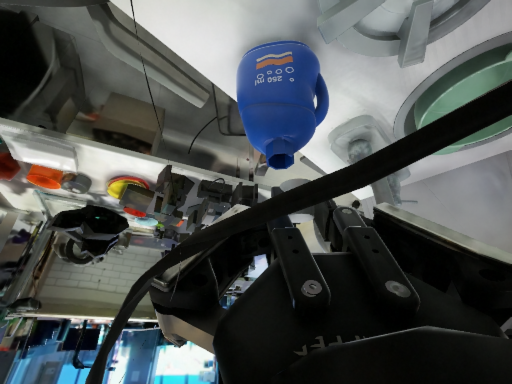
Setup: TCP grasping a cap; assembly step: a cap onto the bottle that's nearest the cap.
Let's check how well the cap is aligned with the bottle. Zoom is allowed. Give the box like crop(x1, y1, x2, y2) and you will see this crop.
crop(250, 130, 360, 240)
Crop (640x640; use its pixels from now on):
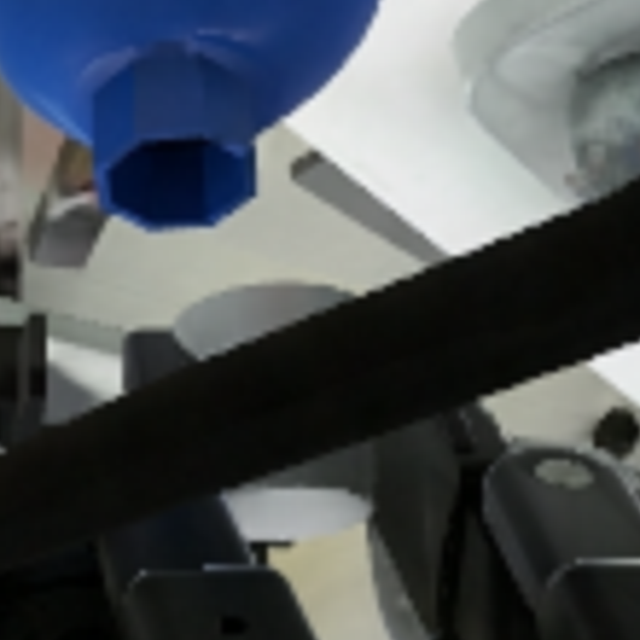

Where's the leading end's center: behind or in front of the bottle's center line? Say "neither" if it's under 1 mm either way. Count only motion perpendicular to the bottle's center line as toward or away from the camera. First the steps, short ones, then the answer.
Leading end at [275, 327], bottle at [176, 182]
Gap along the axis ≈ 12.9 mm
Pushed straight on, it lands at [266, 238]
Its miss has a component of 64.3 px away from the viewer
Scale that way ≈ 4.97 px/mm
Offset = 64.3 / 4.97 = 12.9 mm
=> Behind

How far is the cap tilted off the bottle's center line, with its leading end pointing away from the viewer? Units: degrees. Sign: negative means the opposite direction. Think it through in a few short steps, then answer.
If it were straight, the cap would be seen about 58° from end-on
It's seen about 65° from end-on
Its rear end leans 65 - 58 = 7° away from the viewer, so its leading end points toward the viewer
=> -7
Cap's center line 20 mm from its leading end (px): [288, 487]
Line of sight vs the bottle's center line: 52 degrees
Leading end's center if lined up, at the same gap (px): [181, 274]
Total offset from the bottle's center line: 16.5 mm
